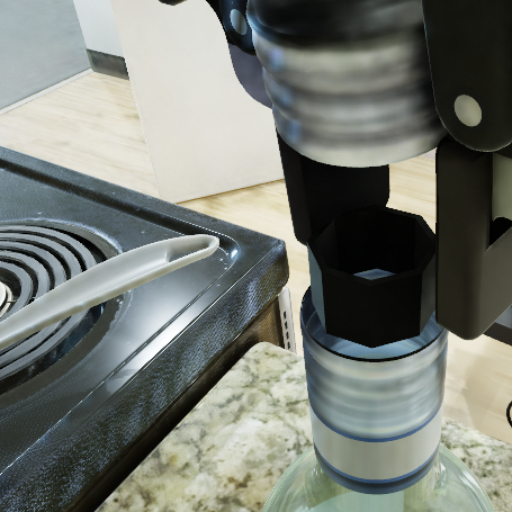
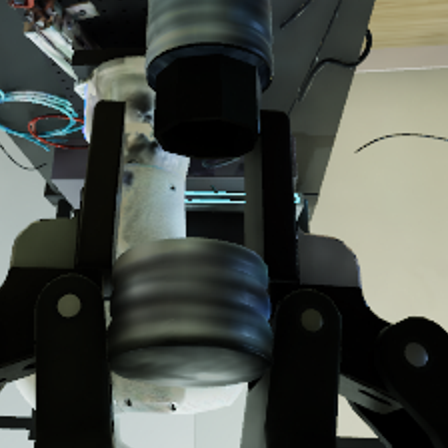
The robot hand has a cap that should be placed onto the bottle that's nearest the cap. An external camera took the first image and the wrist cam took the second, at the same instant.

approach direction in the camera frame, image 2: [0.03, -0.88, 0.47]
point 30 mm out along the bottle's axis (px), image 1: [372, 83]
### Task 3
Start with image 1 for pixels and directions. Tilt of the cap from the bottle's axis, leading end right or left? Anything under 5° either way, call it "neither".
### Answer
right
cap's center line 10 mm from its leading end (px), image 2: [189, 321]
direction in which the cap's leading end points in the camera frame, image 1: [0.13, 0.69, 0.72]
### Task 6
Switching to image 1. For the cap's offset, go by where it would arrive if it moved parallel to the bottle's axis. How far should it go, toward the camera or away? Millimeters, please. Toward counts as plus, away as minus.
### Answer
-5.3 mm
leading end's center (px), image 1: [374, 106]
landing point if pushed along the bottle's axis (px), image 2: [192, 132]
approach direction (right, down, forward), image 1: [0.02, 0.78, 0.63]
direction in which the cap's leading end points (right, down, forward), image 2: [0.02, -0.80, 0.61]
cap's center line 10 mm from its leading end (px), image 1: [366, 43]
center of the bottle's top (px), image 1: [374, 241]
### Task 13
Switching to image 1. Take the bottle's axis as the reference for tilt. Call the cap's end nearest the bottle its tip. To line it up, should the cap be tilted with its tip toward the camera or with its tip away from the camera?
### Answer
Tilt it 7° with its tip toward the camera.
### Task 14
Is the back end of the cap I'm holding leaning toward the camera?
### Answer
Yes.
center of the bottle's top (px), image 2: [208, 140]
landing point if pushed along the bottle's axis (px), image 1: [376, 260]
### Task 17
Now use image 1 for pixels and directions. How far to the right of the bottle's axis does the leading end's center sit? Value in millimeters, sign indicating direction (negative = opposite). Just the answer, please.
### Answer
0.3
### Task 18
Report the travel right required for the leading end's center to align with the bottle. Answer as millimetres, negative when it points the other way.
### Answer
-0.3
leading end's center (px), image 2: [189, 268]
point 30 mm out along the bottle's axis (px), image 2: [207, 280]
